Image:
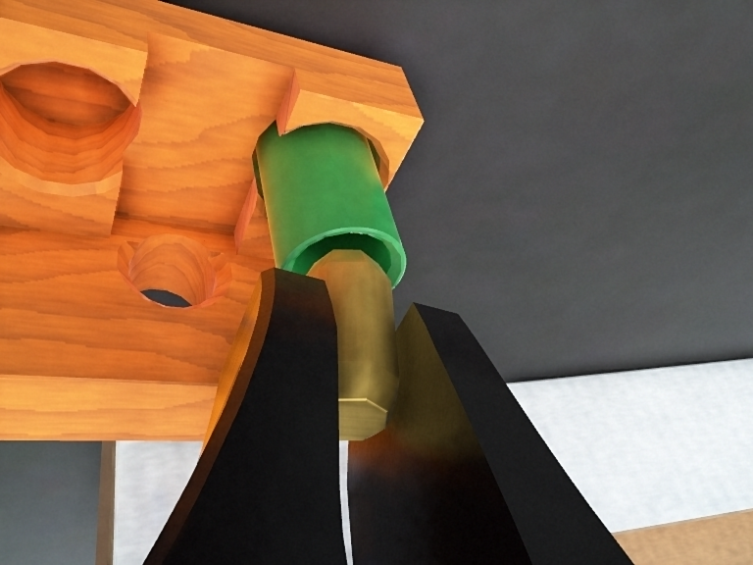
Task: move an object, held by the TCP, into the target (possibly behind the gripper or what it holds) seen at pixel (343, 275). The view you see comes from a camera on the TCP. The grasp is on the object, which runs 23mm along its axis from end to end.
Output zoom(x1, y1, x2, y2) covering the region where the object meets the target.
zoom(170, 170, 560, 560)
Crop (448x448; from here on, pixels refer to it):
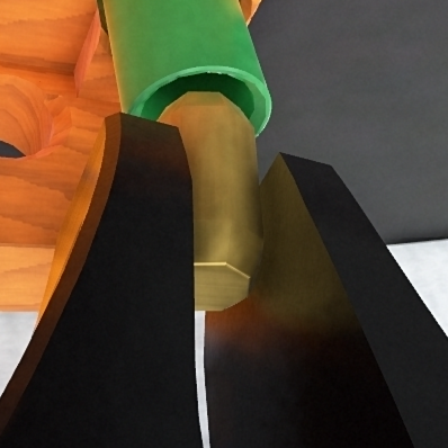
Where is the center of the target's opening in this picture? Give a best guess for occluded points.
(199, 120)
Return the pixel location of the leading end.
(202, 116)
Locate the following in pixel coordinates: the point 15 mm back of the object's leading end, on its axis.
(204, 221)
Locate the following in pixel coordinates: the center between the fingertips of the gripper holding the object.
(194, 207)
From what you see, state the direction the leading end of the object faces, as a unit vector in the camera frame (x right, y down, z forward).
[-0.05, -0.71, 0.70]
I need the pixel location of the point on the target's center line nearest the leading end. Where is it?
(204, 141)
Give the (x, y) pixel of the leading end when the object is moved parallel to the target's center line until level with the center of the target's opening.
(197, 95)
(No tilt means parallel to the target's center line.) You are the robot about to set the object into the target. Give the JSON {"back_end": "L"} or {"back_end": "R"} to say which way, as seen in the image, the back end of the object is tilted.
{"back_end": "L"}
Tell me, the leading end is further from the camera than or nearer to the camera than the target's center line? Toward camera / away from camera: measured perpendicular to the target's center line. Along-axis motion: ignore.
Nearer
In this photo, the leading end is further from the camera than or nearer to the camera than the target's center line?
Nearer
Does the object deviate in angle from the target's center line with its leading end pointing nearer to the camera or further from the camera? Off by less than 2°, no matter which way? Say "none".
Further
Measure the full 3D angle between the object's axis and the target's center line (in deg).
10.9
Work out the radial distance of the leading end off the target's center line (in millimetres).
4.6
